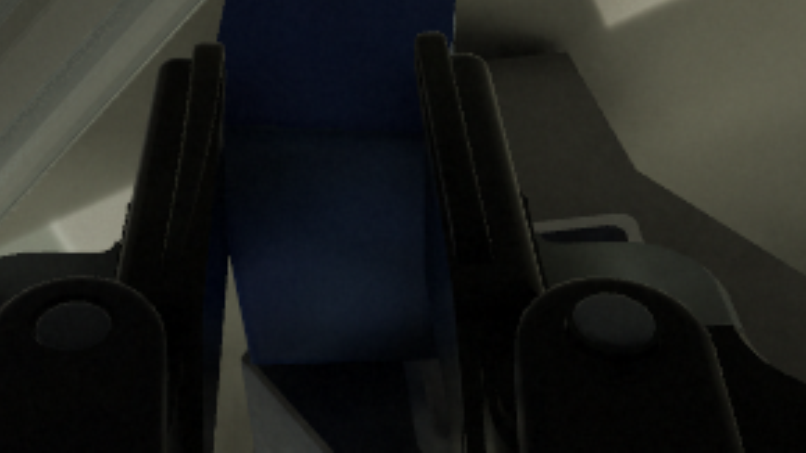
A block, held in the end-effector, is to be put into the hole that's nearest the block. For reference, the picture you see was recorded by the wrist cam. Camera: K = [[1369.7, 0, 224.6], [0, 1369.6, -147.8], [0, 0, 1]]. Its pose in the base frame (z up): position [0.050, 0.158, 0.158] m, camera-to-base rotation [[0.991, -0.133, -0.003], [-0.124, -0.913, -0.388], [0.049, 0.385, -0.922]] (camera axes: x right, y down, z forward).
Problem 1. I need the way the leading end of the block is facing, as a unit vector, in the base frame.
[-0.02, -1.00, 0.00]

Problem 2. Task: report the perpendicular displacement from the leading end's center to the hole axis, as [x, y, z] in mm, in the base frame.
[17.5, 0.0, 6.1]

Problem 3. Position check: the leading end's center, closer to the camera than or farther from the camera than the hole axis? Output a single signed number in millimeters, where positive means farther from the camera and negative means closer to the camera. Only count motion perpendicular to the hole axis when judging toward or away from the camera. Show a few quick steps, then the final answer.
Leading end at x=354, y=286, hole at x=536, y=323
Gap along the axis ≈ 2.5 mm
Pushed straight in, it lands at x=356, y=304
Its miss has a component of 24.4 px farther from the camera
Scale that way ≈ 6.87 px/mm
Offset = 24.4 / 6.87 = 3.6 mm
=> 3.6

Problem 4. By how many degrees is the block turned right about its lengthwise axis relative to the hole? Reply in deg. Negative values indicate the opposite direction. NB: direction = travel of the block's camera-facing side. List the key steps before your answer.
Across its leading end, its midline runs from x=258, y=287 to x=452, y=284
Matched to the hole, that would run from x=257, y=294 to x=450, y=277
So it's rolled about 6° left
=> -6

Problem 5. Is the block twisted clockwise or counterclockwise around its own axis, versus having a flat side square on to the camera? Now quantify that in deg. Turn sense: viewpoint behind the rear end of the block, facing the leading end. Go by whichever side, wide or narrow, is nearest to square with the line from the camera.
clockwise, 4°

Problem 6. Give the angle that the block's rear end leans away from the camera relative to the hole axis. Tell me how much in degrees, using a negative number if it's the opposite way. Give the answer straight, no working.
0

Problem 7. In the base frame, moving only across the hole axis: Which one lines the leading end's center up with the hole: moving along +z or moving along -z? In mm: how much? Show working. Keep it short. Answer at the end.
Move right ≈ 18.2 mm, along [0.99, 0.00, 0.14]
Move farther from the camera ≈ -3.6 mm, along [0.14, 0.00, -0.99]
z: 18.2 × 0.14 + -3.6 × -0.99 = 6.1 mm
=> +z, 6.1 mm

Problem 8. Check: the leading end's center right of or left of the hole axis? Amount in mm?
left, 18.2 mm

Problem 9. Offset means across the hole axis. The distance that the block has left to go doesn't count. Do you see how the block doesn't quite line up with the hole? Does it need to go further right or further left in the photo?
It needs to go further right.

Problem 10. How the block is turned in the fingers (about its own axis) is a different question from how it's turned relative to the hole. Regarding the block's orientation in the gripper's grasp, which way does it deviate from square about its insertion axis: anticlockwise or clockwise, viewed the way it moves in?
Clockwise

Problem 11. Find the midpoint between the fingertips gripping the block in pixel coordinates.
x=328, y=134

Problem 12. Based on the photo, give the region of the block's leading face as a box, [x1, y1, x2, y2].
[247, 210, 457, 372]

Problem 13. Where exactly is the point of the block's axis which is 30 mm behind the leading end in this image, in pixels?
x=332, y=37

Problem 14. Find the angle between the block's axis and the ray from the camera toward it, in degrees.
49°

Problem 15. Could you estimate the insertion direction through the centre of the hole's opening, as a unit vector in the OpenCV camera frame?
[0.12, 0.91, 0.39]

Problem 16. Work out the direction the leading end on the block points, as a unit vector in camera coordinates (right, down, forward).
[0.10, 0.92, 0.38]

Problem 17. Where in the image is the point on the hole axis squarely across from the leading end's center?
x=535, y=303
